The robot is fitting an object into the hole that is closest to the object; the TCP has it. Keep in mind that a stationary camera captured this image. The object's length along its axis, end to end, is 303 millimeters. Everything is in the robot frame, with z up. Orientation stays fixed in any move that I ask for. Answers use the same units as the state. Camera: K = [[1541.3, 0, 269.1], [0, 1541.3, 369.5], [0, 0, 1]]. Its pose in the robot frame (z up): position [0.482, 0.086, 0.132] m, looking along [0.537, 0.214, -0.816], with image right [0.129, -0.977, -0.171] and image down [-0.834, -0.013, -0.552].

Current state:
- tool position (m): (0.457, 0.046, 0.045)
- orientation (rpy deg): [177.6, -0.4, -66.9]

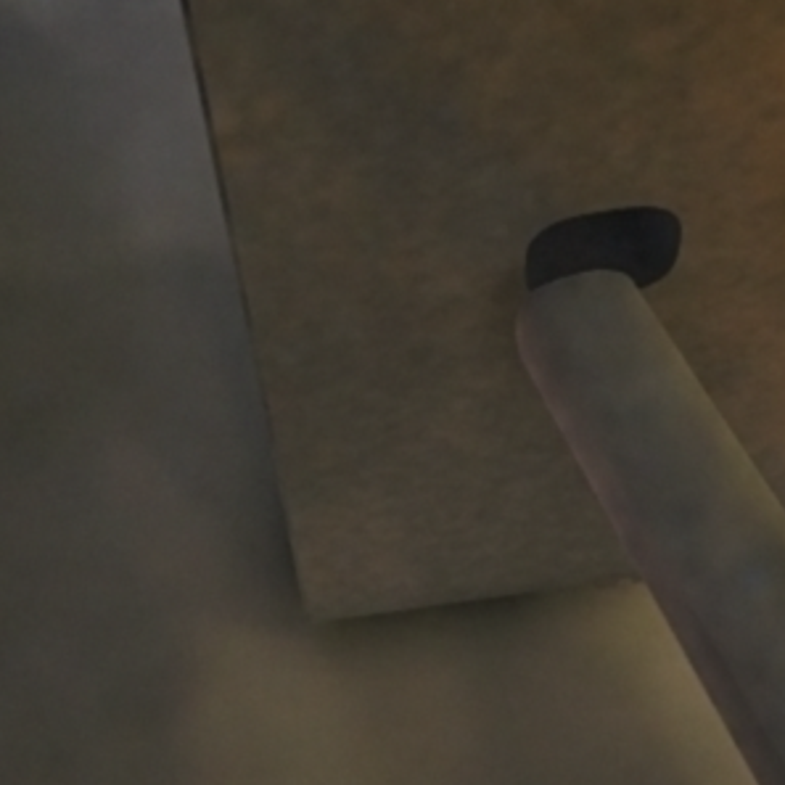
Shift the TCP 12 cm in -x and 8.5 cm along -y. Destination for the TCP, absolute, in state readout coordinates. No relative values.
(0.337, -0.039, 0.045)

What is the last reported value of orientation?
[177.6, -0.4, -66.9]

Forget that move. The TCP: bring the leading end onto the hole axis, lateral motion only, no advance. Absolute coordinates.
(0.458, 0.042, 0.045)
